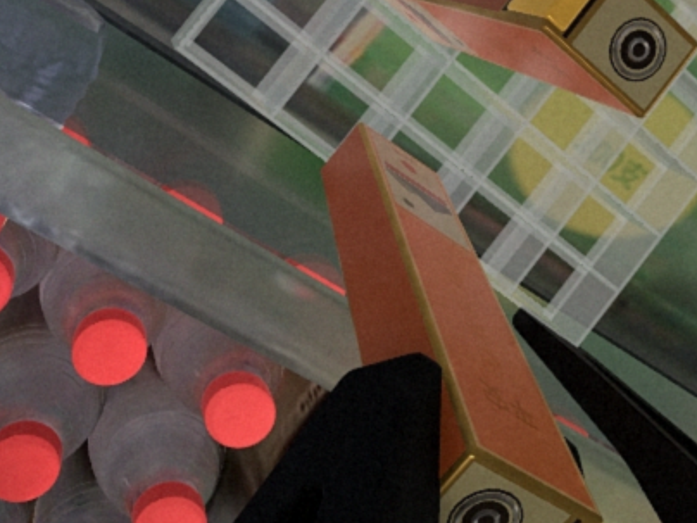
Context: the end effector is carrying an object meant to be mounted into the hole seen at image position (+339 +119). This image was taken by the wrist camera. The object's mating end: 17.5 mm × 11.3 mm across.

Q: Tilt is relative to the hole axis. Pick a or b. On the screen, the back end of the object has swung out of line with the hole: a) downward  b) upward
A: a
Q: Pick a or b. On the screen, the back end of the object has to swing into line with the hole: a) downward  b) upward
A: b
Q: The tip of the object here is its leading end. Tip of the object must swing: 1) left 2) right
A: 1
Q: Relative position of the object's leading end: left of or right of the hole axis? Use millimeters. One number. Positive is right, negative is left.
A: 4.3
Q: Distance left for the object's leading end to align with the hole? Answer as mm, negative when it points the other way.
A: 4.3
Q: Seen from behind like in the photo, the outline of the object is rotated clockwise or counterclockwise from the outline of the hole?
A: counterclockwise
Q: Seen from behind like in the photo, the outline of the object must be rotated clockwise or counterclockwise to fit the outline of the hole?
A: clockwise
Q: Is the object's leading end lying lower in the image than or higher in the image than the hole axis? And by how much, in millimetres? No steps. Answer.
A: lower, 7.2 mm
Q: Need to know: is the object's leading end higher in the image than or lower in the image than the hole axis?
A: lower
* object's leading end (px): (379, 172)
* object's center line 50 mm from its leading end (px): (438, 341)
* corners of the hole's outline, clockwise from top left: (321, 57), (401, 120), (355, 178), (274, 117)
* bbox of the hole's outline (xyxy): [274, 57, 401, 178]
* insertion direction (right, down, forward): [-0.30, -0.19, 0.94]
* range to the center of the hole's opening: 17.4 cm
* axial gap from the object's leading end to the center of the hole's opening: 11.3 mm
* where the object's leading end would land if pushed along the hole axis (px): (363, 157)
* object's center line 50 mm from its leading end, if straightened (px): (483, 273)
